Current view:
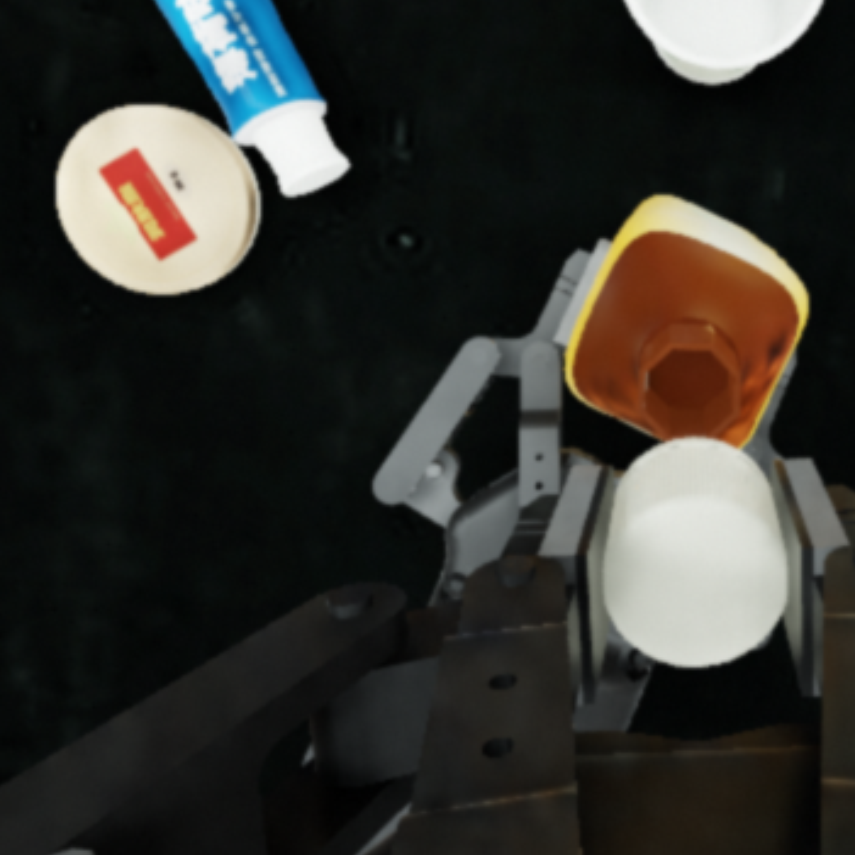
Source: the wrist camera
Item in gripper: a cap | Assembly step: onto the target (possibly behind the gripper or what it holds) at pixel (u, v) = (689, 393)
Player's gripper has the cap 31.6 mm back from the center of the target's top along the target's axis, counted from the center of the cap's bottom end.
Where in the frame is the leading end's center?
(693,513)
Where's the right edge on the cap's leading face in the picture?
(774,509)
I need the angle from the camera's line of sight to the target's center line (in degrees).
15
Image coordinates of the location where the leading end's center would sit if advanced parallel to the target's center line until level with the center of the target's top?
(691,455)
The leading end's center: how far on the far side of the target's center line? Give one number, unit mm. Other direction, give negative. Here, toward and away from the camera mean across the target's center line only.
+13.8
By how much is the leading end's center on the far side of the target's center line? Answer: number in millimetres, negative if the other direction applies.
+13.8
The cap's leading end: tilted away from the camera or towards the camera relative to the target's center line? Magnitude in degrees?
2 degrees towards
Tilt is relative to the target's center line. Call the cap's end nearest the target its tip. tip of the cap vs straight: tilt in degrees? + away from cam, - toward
-2°
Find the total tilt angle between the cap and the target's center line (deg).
2
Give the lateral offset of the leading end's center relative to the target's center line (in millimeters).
13.8
